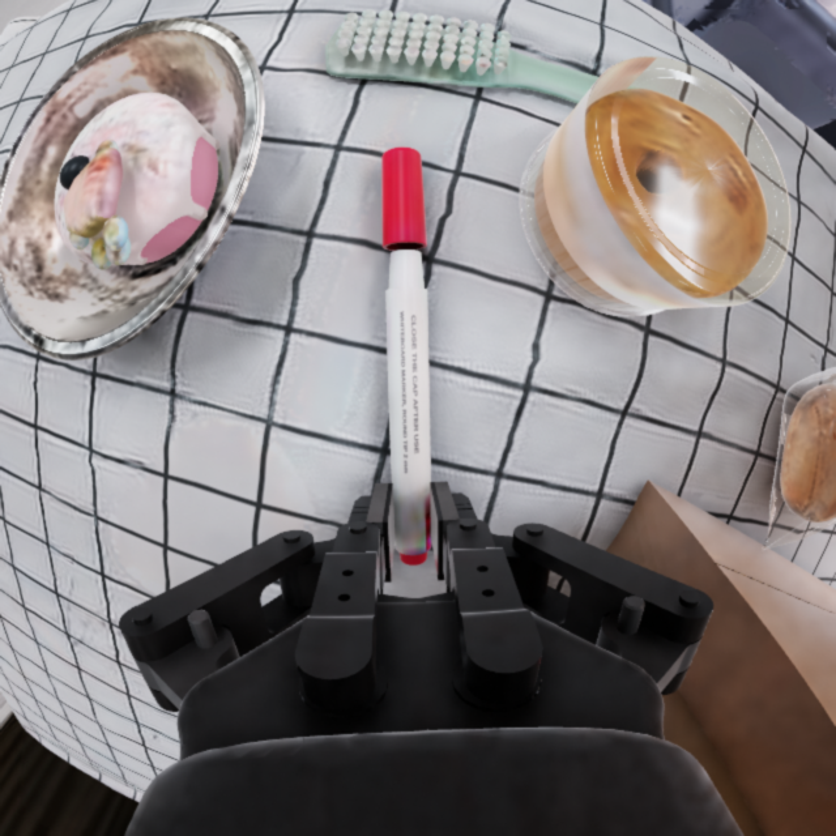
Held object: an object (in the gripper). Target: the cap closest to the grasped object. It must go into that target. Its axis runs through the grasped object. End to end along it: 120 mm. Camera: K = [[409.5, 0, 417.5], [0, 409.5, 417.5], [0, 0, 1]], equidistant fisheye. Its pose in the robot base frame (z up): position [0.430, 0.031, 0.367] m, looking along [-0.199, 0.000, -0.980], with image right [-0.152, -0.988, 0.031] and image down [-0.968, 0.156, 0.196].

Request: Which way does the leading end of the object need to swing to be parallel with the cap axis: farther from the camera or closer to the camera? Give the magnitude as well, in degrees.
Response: Closer, 1°
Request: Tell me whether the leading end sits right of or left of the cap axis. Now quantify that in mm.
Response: Right, 0.3 mm
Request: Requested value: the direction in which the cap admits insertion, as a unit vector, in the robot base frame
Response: [0.99, -0.12, 0.00]
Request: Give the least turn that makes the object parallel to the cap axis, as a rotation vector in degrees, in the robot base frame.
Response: [0, -1, 1]
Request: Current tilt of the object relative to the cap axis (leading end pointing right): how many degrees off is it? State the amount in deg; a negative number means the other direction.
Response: +1
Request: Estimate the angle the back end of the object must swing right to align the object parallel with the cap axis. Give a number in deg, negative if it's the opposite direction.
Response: +1
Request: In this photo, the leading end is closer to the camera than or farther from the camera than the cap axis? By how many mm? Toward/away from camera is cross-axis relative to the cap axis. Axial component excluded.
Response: Farther, 1.6 mm
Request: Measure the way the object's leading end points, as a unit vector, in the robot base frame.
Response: [0.99, -0.13, -0.02]
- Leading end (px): (405, 252)
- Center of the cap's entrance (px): (404, 246)
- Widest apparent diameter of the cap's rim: 38 px
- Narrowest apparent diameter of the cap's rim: 8 px
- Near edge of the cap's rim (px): (404, 242)
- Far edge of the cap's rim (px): (404, 250)
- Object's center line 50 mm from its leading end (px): (408, 389)
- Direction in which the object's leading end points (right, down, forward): [-0.02, -0.98, -0.18]
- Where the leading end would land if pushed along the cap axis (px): (405, 247)
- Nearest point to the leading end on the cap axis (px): (404, 251)
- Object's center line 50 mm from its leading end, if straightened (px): (411, 388)
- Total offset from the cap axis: 1.6 mm
